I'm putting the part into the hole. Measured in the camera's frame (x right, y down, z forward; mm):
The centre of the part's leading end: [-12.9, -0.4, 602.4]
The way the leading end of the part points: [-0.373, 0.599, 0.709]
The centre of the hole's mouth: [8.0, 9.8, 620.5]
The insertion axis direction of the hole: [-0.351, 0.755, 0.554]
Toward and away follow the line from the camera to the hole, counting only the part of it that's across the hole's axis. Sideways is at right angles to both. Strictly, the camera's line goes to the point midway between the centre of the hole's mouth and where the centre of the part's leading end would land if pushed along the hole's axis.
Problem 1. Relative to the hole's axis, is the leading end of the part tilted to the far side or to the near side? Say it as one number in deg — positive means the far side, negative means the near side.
12
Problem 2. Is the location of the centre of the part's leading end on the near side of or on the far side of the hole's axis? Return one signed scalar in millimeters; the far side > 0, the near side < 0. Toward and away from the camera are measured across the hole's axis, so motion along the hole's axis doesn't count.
-14.8
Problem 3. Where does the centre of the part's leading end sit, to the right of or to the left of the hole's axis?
left
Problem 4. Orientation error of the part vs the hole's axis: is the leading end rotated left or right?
left
